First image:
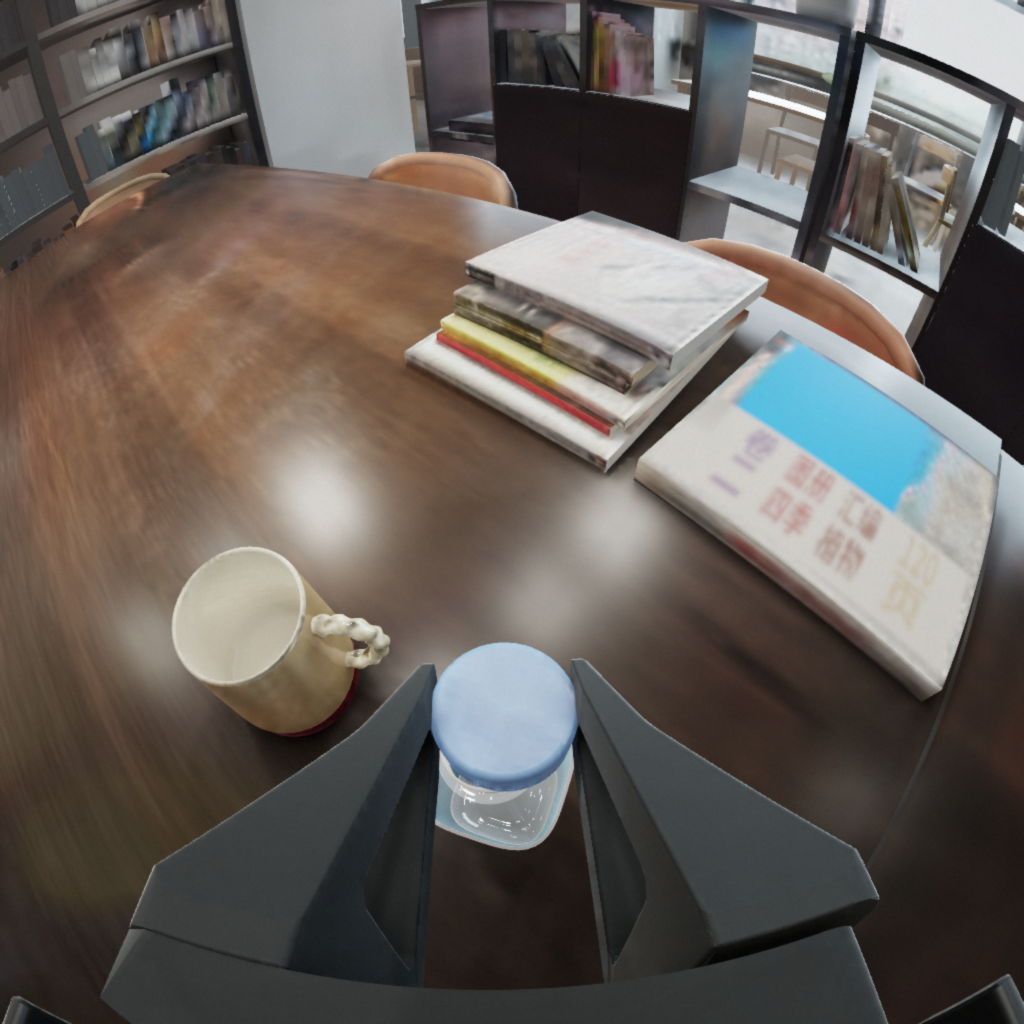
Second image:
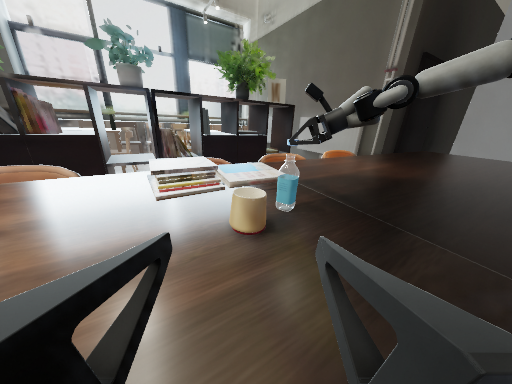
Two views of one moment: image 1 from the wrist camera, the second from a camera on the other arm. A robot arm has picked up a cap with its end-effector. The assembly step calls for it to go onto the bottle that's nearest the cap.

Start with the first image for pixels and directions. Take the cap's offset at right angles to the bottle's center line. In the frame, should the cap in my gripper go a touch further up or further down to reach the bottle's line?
up

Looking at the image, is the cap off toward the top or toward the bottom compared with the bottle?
It's off toward the bottom of the image.

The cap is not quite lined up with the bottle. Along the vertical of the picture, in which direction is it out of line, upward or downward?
Downward

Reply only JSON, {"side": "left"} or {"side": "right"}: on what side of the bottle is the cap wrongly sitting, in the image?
{"side": "right"}

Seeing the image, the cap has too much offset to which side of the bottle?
The right

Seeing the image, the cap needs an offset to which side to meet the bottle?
The left
